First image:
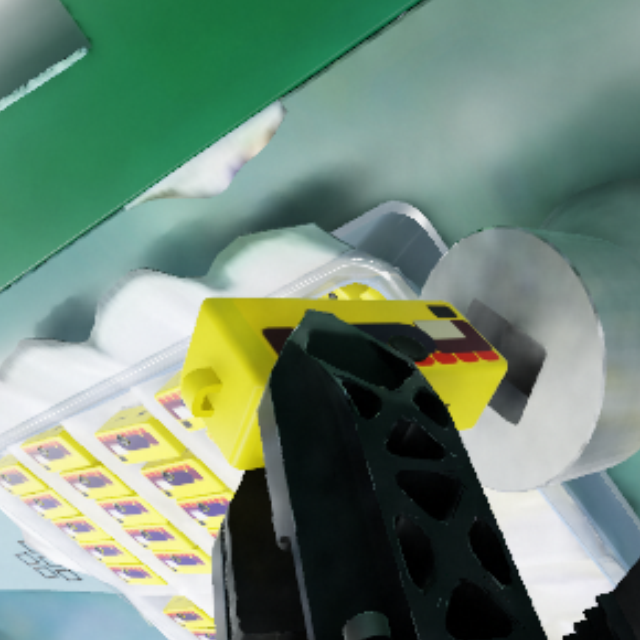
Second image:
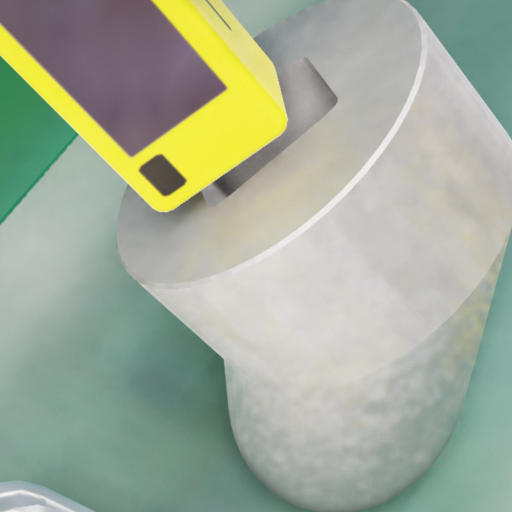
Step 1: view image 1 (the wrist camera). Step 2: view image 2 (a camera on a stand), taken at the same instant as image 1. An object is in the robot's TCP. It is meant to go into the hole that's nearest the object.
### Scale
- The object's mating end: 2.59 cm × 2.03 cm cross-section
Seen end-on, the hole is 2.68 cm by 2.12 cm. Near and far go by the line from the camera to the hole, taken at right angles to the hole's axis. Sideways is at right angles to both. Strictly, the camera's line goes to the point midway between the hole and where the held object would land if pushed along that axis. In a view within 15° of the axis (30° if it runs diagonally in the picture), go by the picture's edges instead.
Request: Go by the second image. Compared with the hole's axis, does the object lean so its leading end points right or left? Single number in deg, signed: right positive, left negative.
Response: -1

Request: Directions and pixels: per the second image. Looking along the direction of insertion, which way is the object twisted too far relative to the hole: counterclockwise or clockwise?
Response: clockwise

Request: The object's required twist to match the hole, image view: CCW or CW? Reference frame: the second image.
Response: CCW

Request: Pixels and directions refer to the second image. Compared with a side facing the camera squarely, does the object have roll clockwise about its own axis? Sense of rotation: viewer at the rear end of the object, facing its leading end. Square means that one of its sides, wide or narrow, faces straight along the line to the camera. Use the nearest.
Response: Yes

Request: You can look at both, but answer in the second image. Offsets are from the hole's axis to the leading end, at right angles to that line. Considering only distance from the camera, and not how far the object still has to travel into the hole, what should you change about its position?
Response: Move it farther from the camera

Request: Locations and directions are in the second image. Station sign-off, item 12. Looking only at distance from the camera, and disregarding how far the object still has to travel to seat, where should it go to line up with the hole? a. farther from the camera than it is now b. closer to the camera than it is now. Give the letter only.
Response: a
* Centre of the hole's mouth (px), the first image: (494, 361)
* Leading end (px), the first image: (463, 363)
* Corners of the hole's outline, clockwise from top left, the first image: (472, 296), (548, 350), (516, 429), (447, 371)
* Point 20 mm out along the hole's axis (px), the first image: (430, 366)
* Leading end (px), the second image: (222, 143)
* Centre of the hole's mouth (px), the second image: (259, 130)
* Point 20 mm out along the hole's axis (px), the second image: (181, 44)
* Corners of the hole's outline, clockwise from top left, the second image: (186, 154), (305, 54), (341, 102), (210, 211)
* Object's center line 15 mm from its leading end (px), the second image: (163, 78)
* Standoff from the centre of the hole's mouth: 4.1 mm
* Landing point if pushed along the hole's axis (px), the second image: (238, 160)
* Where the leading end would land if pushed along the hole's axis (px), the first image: (475, 362)
